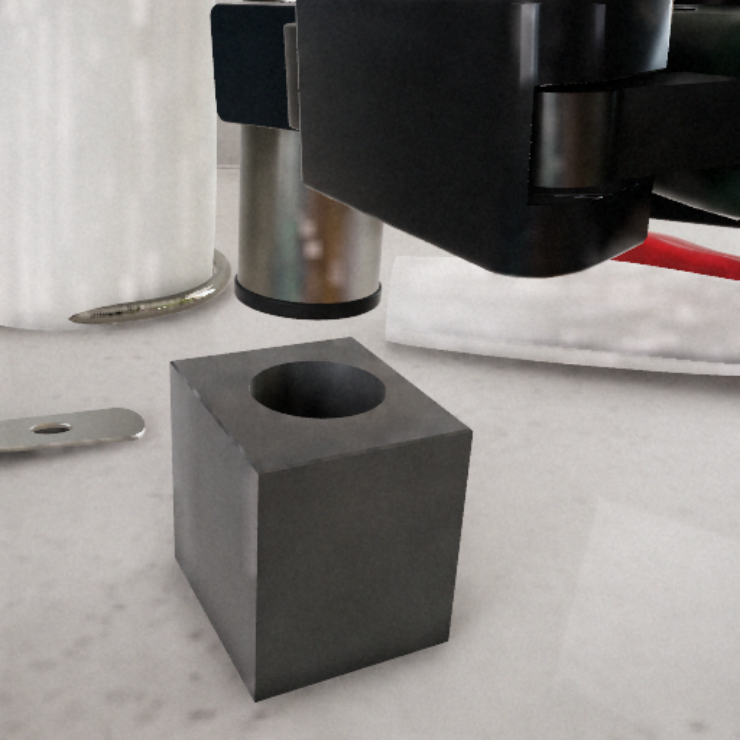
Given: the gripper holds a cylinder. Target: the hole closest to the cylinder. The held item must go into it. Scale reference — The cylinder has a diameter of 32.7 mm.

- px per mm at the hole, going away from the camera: 1.7
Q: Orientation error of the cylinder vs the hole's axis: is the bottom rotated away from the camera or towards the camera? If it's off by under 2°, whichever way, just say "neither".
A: neither
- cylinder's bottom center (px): (307, 295)
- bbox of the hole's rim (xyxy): [249, 361, 386, 418]
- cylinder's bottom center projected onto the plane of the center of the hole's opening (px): (303, 404)
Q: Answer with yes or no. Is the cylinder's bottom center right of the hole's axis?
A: no
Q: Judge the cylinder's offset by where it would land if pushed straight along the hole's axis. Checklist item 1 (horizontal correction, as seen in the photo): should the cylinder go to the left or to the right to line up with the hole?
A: Right
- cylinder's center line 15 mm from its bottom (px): (311, 230)
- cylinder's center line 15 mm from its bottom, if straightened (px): (310, 230)
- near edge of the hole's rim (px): (317, 418)
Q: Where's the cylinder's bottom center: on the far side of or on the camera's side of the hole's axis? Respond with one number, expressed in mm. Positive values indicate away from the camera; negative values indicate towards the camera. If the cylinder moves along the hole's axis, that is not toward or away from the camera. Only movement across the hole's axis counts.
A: -9.8
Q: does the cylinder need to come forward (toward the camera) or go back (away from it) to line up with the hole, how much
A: back, 9.8 mm
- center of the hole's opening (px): (318, 387)
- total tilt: 1°
